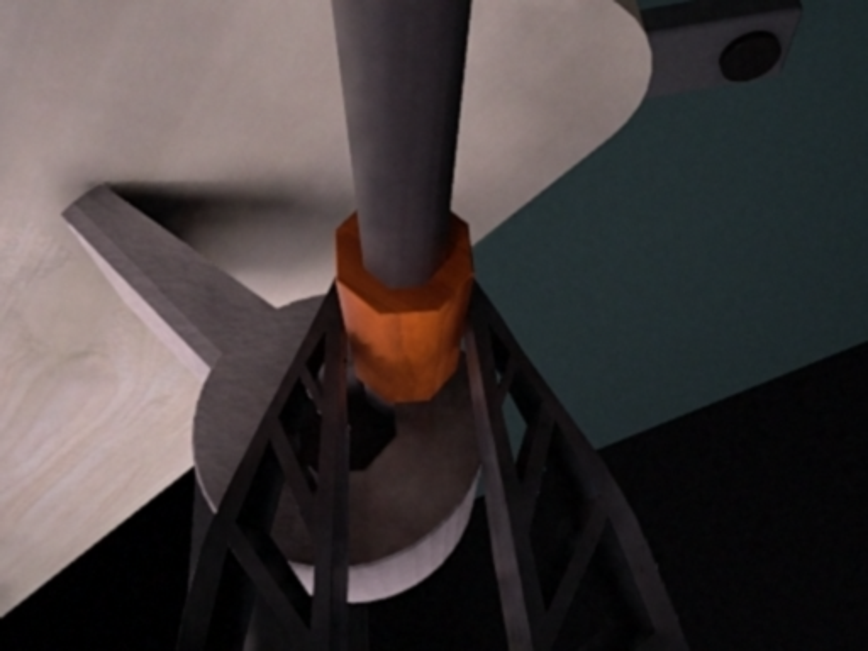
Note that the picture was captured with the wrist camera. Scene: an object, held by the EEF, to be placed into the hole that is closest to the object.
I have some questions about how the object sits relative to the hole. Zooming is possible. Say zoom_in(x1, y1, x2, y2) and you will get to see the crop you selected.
zoom_in(140, 90, 630, 580)
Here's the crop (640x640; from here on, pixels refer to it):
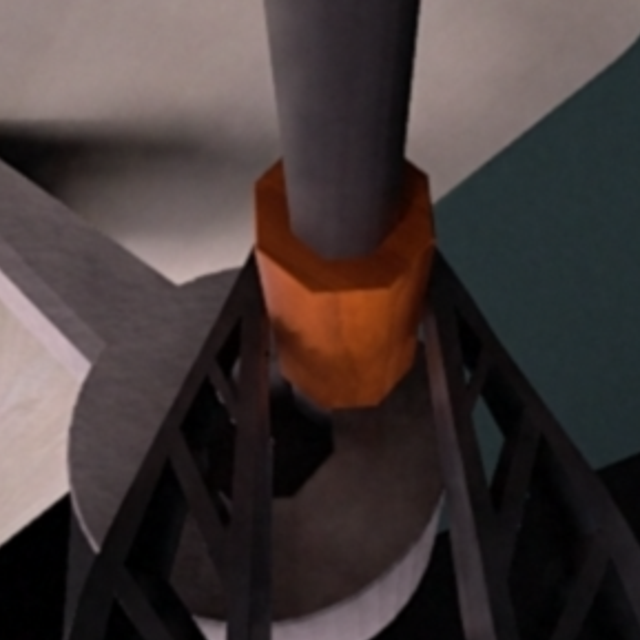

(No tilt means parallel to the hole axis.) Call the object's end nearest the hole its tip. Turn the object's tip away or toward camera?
toward

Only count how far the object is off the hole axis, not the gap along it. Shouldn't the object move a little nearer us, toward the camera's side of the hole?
Yes

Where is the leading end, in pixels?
(345, 345)

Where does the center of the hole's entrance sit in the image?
(260, 428)

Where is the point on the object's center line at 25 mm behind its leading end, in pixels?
(344, 268)

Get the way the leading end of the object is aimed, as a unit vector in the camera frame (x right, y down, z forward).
[-0.03, 0.37, 0.93]

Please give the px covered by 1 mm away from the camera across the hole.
6.9

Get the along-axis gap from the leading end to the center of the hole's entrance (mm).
8.2

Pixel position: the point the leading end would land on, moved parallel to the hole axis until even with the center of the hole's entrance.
(346, 370)

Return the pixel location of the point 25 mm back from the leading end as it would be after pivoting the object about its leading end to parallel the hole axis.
(339, 248)
